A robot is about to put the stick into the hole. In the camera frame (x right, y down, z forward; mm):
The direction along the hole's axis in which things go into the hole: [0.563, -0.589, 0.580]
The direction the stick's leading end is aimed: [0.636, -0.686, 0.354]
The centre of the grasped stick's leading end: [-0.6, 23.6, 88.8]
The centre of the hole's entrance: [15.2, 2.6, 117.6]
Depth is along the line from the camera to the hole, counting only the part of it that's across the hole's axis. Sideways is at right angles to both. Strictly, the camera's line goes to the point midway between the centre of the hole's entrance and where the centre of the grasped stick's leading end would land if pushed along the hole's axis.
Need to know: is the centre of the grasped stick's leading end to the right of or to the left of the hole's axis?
right
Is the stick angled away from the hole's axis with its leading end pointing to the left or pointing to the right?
right
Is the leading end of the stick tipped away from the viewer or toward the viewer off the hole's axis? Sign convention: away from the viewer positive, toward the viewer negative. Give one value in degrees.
-14.7
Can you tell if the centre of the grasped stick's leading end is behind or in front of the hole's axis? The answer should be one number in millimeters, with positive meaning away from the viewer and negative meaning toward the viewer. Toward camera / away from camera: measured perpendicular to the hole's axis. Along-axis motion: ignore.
-7.7
